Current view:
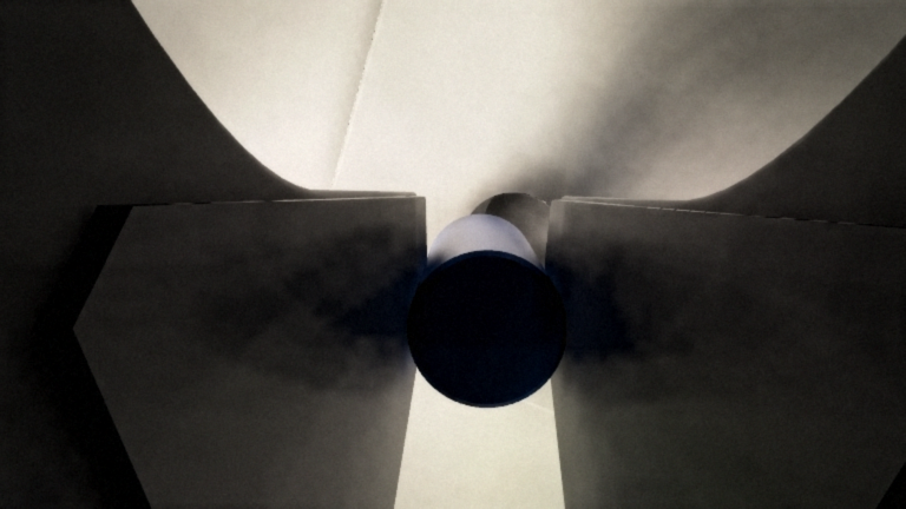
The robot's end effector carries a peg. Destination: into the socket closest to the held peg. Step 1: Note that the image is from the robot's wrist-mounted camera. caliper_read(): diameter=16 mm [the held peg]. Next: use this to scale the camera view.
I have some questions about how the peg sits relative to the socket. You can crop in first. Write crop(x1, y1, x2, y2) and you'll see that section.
crop(140, 19, 630, 509)
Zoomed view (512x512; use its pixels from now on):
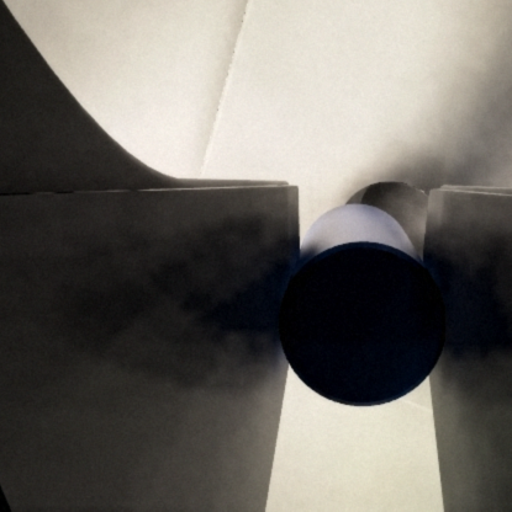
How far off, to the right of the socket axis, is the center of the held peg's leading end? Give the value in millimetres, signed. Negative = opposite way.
-4.3
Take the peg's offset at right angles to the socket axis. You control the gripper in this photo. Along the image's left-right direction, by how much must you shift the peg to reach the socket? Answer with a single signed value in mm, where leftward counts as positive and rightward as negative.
-4.3 mm
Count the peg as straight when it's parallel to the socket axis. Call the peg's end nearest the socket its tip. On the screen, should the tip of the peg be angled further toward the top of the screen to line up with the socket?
Yes
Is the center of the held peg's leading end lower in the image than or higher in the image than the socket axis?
lower
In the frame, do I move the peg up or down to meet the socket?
up
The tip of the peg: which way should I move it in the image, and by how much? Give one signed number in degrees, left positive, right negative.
-15°
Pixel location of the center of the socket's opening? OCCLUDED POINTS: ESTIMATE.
(391, 238)
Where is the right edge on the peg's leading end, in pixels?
(411, 260)
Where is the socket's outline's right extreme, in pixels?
(449, 242)
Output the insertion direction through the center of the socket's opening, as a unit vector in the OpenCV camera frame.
[0.27, -0.22, 0.94]
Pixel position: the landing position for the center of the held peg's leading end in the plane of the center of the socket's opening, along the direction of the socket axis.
(362, 252)
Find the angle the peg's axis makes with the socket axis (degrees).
16°
